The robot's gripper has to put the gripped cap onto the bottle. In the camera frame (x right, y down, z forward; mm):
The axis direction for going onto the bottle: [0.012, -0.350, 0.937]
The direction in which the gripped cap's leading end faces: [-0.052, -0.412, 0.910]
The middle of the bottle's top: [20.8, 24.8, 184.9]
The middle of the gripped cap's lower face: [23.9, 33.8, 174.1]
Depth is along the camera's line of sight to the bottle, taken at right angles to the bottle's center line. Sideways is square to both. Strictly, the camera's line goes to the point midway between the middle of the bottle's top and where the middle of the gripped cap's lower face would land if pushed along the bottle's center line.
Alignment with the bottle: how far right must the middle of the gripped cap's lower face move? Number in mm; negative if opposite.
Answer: -2.2
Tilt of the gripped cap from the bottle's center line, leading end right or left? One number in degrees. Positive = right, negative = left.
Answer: -3
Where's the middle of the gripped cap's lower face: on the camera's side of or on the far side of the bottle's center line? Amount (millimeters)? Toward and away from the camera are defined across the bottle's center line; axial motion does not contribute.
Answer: far side, 5.2 mm
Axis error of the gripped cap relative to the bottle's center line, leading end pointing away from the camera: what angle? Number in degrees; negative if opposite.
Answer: -5
